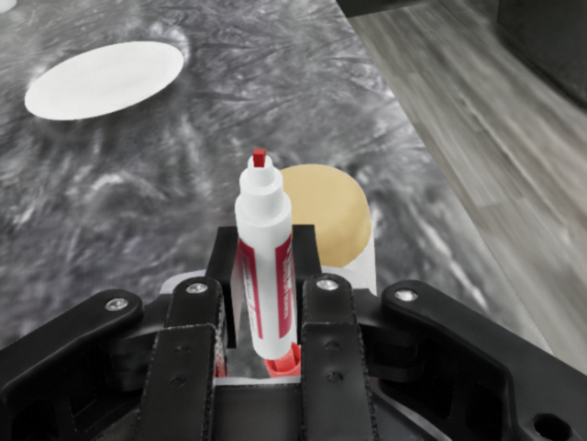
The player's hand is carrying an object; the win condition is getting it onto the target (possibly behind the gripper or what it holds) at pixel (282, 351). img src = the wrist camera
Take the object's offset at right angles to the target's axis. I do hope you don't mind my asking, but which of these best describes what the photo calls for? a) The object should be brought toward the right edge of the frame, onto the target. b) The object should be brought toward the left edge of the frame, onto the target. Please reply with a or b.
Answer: a
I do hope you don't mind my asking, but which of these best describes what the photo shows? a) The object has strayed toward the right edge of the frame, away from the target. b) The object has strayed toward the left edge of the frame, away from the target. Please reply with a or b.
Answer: b
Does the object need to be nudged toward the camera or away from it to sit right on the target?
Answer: Away from it
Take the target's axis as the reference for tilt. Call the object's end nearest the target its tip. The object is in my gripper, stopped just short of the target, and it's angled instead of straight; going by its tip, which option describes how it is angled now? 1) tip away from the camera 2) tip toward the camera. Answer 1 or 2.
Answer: 1
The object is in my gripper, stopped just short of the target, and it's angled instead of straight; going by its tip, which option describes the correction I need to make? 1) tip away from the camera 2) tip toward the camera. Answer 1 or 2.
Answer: 2
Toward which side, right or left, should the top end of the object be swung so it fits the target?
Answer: left
